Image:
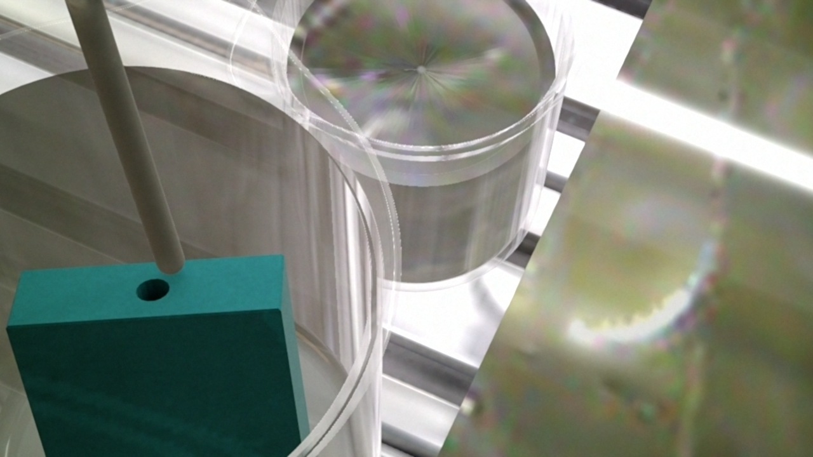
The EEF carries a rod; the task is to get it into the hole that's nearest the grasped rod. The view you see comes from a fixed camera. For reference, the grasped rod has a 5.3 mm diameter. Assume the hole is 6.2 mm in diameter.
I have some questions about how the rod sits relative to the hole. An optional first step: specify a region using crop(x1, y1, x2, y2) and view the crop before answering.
crop(80, 100, 320, 340)
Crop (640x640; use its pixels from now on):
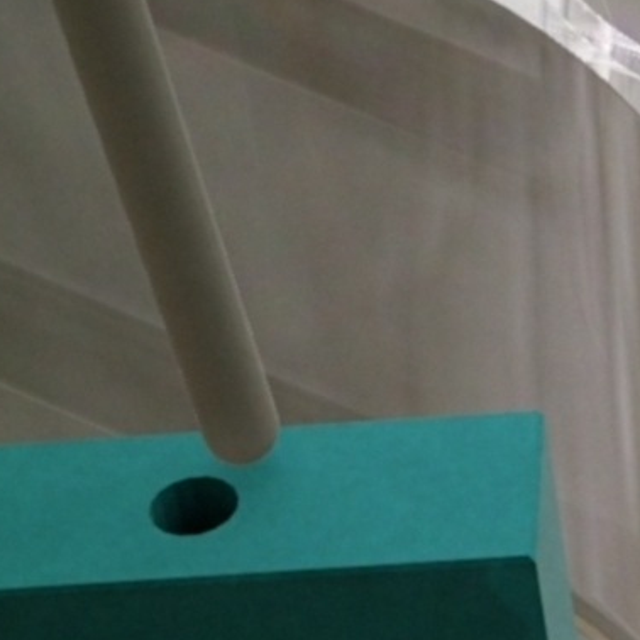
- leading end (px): [247, 449]
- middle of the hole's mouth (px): [193, 505]
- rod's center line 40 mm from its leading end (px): [119, 63]
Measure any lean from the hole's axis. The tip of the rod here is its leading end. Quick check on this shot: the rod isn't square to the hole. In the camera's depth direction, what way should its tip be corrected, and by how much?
Toward the camera, 12°
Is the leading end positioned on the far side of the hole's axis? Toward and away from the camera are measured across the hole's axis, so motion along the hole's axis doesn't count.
yes
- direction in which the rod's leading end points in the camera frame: [0.08, 0.62, 0.78]
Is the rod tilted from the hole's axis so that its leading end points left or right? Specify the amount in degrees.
right, 4°
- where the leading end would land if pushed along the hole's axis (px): [250, 463]
